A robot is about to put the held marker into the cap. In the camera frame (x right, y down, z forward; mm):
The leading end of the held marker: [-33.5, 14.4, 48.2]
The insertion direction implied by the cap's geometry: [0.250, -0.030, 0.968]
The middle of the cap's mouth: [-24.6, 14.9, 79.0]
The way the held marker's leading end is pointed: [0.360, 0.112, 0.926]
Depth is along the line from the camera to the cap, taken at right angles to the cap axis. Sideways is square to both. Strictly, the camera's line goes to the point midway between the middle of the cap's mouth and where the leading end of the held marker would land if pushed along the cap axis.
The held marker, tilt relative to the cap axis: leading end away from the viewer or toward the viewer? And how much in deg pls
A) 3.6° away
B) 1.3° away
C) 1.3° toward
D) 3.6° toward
D
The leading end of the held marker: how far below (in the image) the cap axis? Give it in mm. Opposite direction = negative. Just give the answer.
-1.6
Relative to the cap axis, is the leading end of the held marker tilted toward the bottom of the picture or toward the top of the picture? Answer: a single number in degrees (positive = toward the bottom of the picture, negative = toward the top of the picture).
+9.9
